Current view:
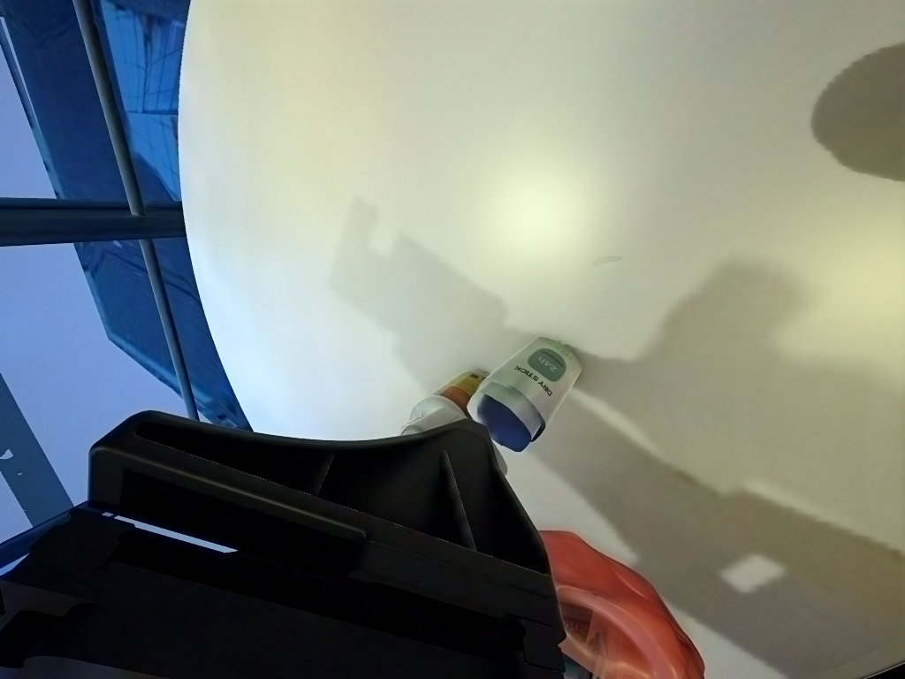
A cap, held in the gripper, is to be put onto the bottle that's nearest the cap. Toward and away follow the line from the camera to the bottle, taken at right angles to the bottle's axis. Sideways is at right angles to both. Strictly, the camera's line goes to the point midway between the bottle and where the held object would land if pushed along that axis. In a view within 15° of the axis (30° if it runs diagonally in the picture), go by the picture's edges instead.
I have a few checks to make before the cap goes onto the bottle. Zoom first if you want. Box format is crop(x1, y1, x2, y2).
crop(410, 340, 600, 530)
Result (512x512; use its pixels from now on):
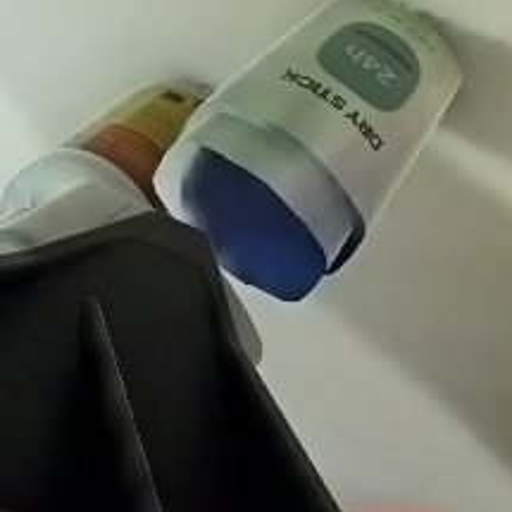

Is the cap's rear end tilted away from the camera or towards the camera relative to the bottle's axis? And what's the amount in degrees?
9° towards

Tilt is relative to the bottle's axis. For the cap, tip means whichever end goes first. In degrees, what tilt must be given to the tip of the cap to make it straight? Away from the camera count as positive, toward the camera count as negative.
-9°
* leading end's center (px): (147, 292)
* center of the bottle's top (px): (235, 221)
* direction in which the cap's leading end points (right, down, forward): [0.52, -0.13, 0.85]
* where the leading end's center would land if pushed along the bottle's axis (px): (226, 208)
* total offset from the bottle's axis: 3.2 mm
